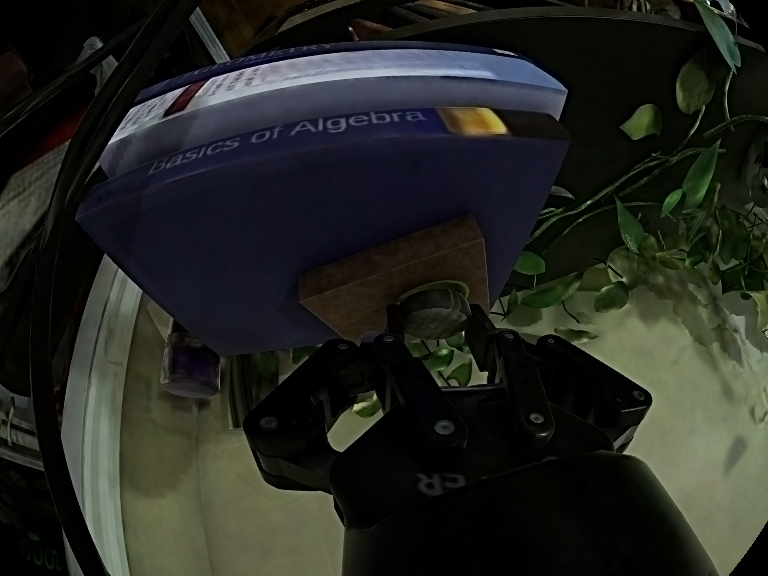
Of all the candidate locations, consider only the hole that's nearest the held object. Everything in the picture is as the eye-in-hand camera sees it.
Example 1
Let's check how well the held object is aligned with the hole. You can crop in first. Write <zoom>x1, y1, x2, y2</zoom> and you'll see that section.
<zoom>360, 230, 490, 360</zoom>
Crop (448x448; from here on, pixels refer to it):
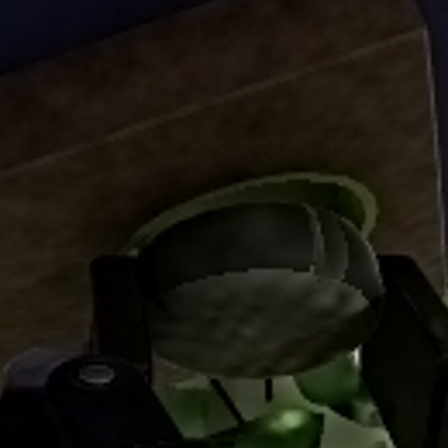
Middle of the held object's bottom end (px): [249, 255]
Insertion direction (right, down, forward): [-0.17, -0.82, 0.54]
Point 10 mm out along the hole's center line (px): [261, 298]
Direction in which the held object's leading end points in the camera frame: [0.00, -0.79, 0.62]
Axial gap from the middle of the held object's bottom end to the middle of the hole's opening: 4.0 mm
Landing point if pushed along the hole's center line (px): [243, 235]
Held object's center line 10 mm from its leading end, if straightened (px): [264, 309]
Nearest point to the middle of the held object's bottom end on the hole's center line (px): [252, 267]
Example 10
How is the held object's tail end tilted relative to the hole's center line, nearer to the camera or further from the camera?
Nearer
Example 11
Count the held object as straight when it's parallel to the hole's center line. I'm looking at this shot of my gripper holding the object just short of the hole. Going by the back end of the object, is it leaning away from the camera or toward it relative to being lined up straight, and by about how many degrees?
Toward the camera, 7°
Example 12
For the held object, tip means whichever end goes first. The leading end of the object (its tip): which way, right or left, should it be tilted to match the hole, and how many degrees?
Left, 8°
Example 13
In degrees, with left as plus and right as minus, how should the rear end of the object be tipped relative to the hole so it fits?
-8°
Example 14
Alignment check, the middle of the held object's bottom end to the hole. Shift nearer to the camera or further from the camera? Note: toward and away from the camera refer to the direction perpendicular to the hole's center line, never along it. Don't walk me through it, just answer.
Further
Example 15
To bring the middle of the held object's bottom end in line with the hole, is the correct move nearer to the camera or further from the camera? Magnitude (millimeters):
4.4 mm further
